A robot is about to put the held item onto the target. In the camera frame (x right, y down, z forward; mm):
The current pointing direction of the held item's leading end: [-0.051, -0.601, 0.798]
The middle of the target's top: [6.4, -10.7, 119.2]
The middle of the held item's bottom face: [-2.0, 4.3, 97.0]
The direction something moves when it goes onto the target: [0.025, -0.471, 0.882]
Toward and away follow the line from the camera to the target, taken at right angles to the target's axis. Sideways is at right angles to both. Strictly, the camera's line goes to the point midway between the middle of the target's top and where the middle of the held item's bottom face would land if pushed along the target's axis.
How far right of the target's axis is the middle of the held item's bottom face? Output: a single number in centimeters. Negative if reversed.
-0.8
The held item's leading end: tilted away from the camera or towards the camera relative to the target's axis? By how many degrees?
towards, 9°
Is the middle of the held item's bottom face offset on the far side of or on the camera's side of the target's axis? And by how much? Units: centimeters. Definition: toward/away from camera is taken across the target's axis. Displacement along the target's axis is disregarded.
far side, 0.3 cm
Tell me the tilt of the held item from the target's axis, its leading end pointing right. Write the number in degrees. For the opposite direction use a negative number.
-4
